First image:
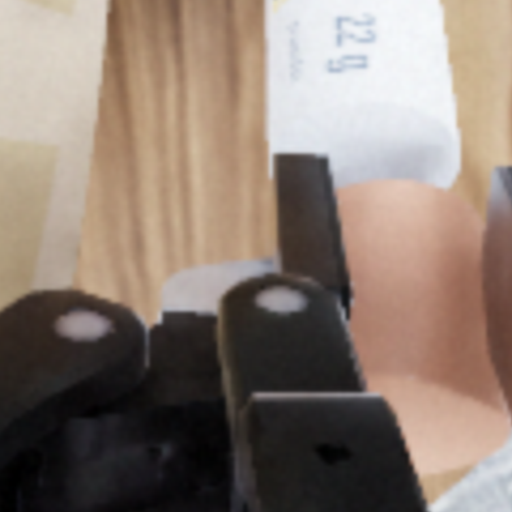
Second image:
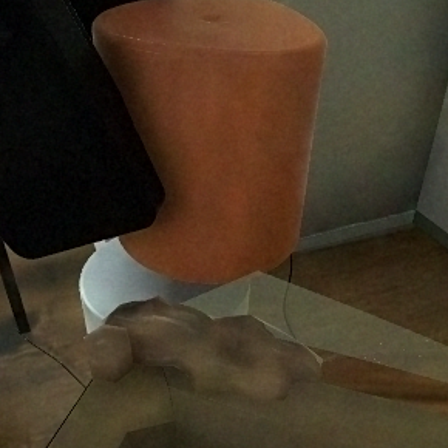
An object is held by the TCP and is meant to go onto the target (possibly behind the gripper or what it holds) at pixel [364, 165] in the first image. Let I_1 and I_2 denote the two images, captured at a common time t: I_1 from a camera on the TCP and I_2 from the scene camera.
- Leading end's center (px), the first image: [385, 240]
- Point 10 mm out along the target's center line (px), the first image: [368, 222]
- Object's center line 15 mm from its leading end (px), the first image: [391, 333]
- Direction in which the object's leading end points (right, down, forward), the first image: [0.02, -0.74, 0.68]
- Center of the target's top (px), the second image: [166, 273]
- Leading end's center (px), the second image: [209, 224]
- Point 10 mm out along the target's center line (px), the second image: [164, 221]
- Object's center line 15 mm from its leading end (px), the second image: [211, 133]
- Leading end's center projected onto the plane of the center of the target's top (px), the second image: [208, 266]
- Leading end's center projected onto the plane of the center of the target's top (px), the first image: [381, 193]
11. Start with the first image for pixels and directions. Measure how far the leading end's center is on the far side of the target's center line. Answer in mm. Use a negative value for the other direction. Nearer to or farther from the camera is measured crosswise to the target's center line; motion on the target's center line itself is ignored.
6.6
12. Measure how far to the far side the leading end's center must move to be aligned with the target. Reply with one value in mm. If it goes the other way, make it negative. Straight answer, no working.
-6.6
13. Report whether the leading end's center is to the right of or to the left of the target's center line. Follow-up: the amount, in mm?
2.1 mm right
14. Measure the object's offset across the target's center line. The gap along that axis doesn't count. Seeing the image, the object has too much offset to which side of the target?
The right
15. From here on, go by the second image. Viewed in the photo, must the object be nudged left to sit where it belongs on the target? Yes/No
Yes
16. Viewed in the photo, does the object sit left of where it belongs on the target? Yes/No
No
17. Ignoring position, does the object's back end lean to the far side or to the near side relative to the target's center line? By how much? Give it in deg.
1 degree to the near side
